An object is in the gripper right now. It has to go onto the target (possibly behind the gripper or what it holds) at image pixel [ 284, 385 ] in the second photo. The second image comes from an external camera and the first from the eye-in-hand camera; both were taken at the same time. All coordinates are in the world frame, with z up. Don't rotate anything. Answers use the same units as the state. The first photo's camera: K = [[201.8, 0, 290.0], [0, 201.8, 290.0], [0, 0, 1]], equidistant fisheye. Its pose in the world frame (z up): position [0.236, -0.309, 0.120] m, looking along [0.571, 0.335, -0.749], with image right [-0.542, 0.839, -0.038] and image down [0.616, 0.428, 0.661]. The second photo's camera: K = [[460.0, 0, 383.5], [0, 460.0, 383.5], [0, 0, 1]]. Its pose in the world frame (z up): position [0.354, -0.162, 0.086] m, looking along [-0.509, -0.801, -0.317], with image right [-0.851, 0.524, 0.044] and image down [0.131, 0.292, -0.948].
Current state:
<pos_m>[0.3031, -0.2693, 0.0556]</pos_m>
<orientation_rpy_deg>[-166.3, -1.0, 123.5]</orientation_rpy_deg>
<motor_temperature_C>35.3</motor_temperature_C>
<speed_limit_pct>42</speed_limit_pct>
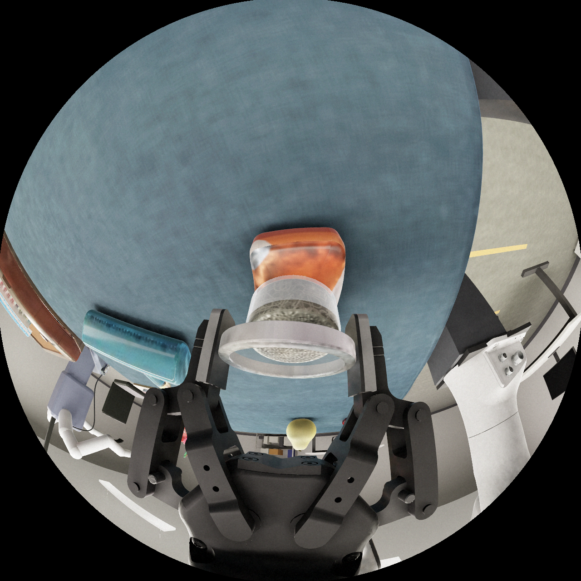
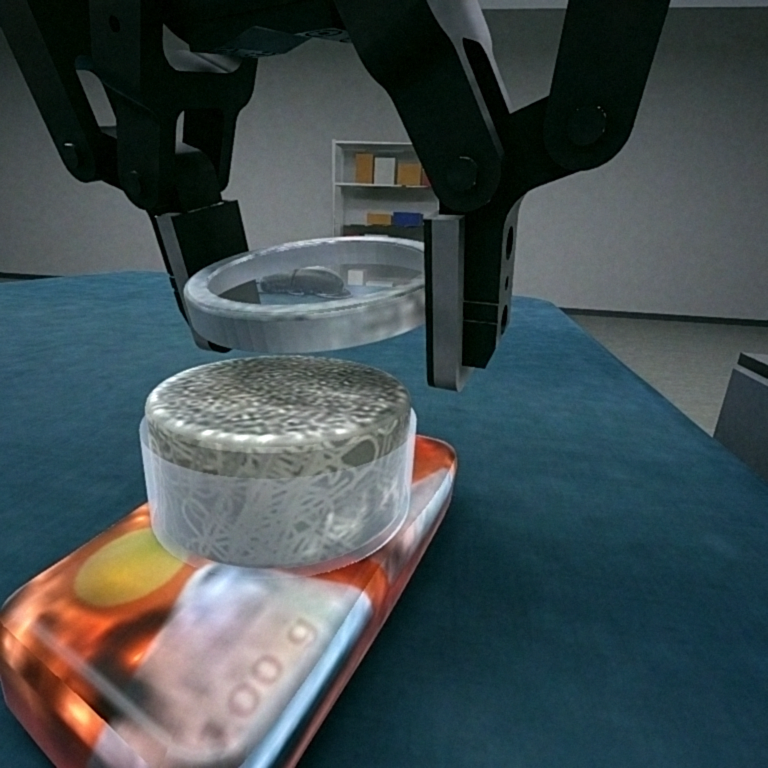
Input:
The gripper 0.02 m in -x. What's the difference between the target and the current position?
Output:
[-0.0200, 0.0000, 0.0000]

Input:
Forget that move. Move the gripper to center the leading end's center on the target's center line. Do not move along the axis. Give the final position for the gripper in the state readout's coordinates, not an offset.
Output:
[0.3180, -0.2574, 0.0556]
